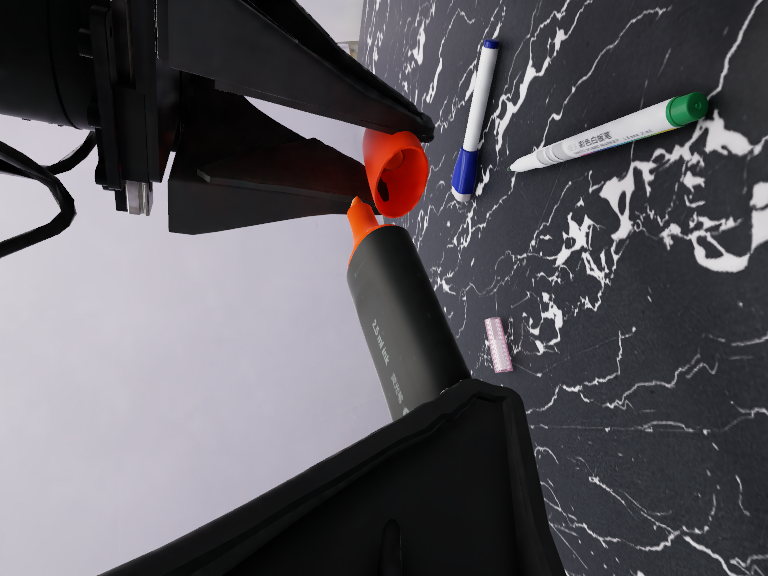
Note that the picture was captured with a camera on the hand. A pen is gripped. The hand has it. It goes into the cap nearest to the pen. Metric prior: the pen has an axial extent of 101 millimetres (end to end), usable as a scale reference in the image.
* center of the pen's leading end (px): (354, 199)
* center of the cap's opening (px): (401, 184)
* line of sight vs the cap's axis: 34°
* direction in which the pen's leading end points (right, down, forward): [-0.28, -0.76, 0.58]
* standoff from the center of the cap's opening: 2.9 mm
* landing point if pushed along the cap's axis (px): (353, 193)
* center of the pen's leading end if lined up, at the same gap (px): (403, 189)
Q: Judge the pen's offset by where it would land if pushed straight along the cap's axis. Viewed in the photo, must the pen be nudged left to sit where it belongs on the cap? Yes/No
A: No
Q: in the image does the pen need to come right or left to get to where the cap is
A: right
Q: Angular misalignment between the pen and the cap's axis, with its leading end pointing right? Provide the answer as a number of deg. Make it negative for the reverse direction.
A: -4
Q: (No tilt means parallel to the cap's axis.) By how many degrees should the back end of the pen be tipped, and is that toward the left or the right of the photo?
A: 4°, toward the left.
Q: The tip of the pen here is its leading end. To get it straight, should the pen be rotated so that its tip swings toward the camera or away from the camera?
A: Away from the camera
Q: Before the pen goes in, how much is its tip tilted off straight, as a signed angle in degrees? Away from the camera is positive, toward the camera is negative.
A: -8°
